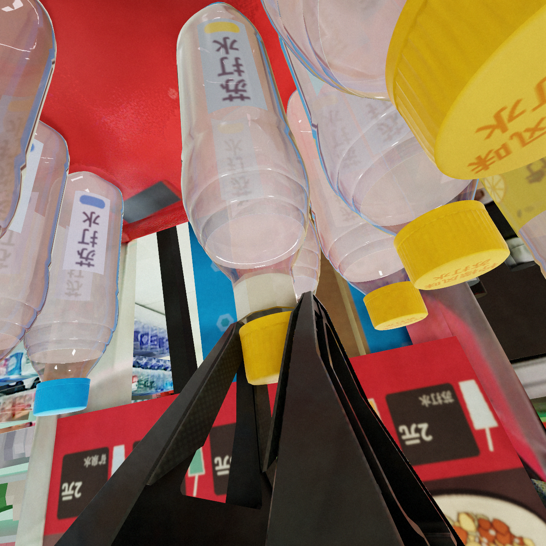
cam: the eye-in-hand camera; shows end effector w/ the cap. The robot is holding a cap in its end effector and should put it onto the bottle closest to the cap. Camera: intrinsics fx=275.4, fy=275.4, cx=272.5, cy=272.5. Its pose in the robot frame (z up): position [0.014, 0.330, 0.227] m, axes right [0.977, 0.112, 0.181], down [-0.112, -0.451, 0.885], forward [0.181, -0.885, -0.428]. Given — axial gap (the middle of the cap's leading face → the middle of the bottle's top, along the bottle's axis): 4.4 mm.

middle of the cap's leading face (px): [279, 325]
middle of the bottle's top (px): [270, 317]
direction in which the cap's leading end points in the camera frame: [-0.18, -0.88, 0.44]
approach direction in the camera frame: [-0.18, -0.89, 0.43]
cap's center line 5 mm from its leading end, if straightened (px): [282, 338]
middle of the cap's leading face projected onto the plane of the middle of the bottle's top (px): [277, 314]
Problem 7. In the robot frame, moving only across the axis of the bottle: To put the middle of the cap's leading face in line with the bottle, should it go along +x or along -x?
-x
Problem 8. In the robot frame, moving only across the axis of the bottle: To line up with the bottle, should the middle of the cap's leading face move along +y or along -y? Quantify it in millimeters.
3 mm -y
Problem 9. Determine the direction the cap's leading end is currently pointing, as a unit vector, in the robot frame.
[0.00, -0.01, -1.00]
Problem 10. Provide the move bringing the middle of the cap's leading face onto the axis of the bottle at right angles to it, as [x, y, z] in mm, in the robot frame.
[-2.7, -3.1, 0.0]
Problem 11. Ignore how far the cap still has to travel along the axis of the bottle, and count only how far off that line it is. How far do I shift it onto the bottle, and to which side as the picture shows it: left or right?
3 mm to the left
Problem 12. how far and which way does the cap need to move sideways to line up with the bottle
3 mm left
